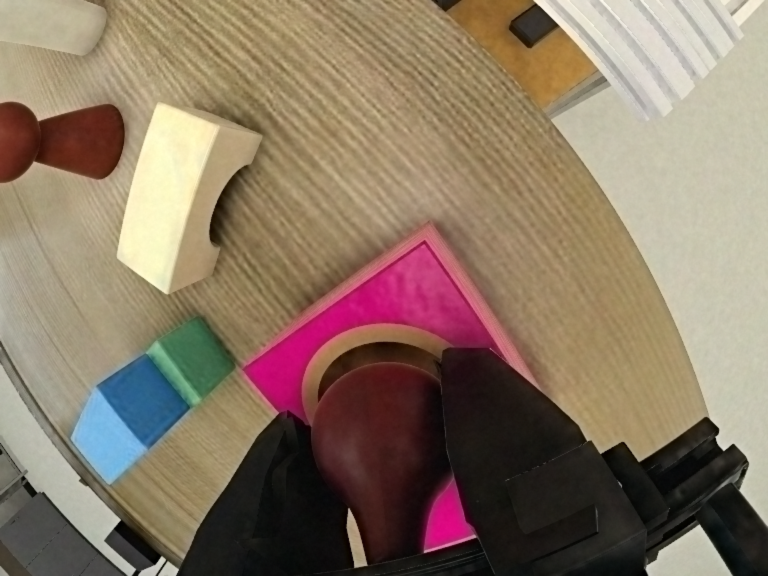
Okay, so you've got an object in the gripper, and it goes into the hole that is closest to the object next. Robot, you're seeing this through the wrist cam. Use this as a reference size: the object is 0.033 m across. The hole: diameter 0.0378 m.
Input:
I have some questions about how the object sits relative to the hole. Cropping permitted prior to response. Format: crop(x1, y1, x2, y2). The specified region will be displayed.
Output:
crop(240, 156, 660, 576)
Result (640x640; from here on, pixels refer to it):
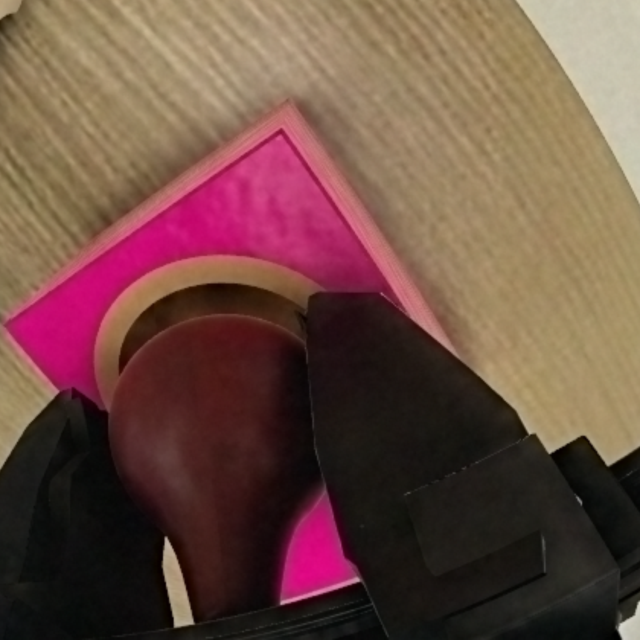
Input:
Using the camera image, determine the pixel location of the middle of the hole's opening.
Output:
x=229, y=386
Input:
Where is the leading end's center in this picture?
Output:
x=223, y=385
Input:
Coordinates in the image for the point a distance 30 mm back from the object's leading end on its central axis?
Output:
x=232, y=555
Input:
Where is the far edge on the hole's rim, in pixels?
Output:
x=210, y=465
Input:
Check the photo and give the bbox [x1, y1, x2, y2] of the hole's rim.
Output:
[119, 282, 346, 469]
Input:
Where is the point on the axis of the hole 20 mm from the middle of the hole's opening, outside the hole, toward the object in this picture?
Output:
x=209, y=470
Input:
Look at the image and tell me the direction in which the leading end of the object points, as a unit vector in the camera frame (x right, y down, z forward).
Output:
[-0.03, -0.41, 0.91]
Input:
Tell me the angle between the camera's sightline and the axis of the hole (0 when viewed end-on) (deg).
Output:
36°
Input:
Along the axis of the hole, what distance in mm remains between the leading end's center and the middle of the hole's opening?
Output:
4.2 mm
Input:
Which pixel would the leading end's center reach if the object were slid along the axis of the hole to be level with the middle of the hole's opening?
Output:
x=227, y=370
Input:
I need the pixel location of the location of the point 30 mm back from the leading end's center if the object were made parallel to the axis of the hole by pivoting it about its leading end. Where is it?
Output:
x=184, y=534
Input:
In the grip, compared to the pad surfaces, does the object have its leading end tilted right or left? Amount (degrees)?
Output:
0°
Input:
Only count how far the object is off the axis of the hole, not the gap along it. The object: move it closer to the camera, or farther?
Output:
Farther
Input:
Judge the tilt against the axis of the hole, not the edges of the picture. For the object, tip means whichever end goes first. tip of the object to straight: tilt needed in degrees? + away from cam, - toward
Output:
+6°
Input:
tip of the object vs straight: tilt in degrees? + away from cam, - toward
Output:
-6°
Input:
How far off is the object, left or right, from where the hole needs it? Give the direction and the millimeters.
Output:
1.0 mm left
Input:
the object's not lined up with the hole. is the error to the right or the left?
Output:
to the left
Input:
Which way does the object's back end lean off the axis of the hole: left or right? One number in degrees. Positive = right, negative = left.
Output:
11
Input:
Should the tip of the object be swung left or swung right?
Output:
It should be swung right.
